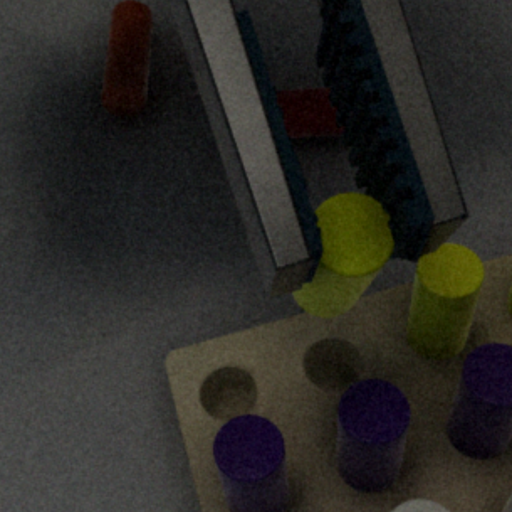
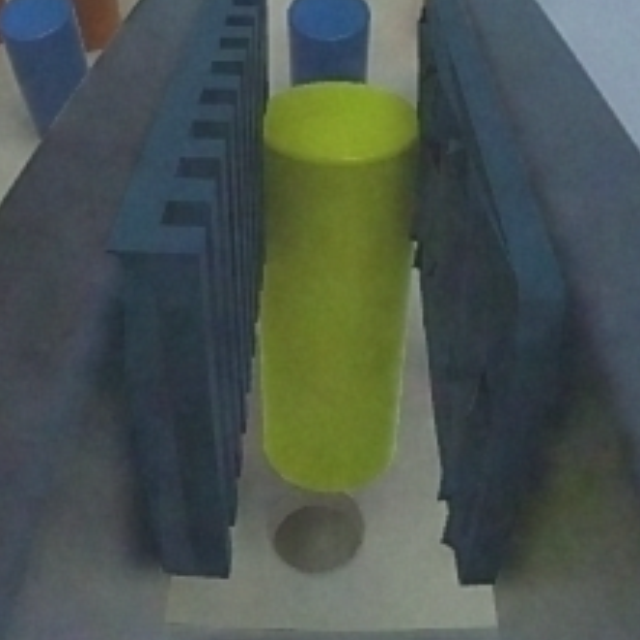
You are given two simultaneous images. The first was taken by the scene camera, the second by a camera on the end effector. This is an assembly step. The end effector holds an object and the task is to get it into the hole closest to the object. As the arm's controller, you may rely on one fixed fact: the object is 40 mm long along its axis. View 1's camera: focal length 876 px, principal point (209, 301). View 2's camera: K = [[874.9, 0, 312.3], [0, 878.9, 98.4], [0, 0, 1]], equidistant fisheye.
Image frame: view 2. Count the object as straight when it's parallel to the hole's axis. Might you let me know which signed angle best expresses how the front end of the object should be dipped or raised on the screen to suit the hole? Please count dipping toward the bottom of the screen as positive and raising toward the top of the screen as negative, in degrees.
-21.5°
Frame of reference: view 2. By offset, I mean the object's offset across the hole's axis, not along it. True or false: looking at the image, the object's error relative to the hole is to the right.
True
